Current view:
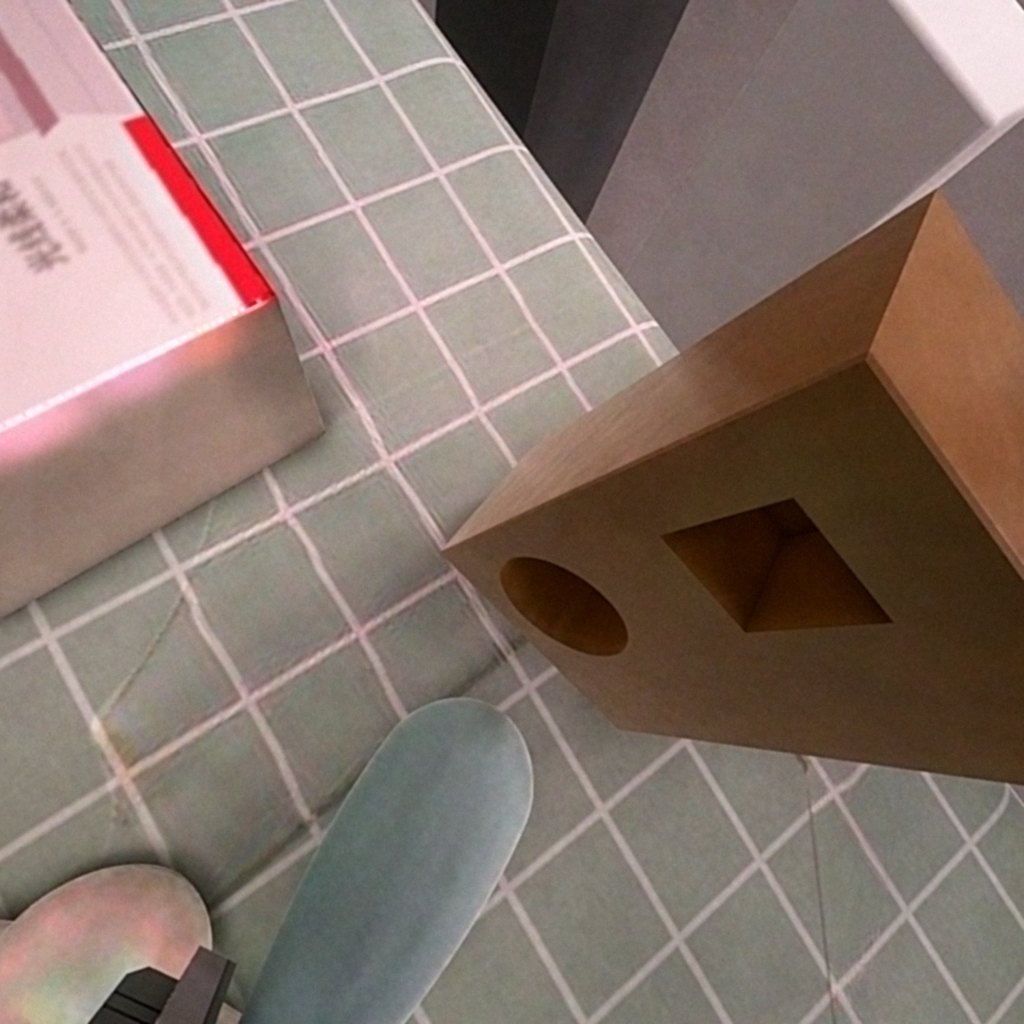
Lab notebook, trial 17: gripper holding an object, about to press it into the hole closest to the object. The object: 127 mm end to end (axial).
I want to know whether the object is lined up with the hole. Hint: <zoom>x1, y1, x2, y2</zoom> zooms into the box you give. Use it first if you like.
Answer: <zoom>150, 410, 760, 1020</zoom>
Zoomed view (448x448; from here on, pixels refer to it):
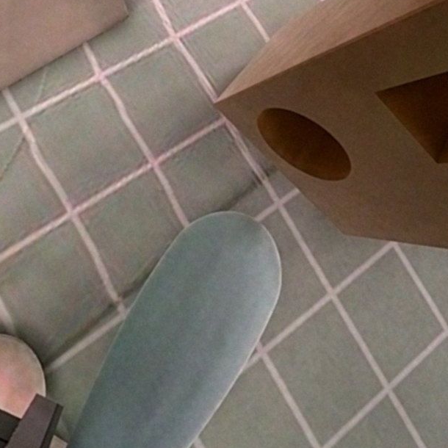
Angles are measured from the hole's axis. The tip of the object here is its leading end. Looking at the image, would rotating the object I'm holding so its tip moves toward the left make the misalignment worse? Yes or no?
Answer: Yes
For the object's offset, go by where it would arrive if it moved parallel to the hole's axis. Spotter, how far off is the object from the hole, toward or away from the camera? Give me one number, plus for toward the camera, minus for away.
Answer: -6.9 mm
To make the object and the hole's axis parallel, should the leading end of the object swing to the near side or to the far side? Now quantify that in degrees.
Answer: far side, 1.0 degrees
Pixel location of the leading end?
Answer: [254, 220]
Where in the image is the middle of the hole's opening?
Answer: [301, 146]
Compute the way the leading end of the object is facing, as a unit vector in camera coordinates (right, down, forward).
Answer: [0.50, -0.70, 0.51]
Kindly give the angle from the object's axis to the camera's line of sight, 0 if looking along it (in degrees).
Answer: 76.9 degrees
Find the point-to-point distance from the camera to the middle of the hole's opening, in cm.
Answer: 12.1 cm
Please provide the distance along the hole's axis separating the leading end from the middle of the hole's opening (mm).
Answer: 23.7 mm
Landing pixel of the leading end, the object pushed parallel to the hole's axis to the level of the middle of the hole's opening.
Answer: [297, 155]
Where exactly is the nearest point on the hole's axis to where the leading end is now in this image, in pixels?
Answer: [256, 213]
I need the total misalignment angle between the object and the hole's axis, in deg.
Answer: 3.2 degrees
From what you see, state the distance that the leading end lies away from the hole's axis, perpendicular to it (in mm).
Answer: 6.9 mm
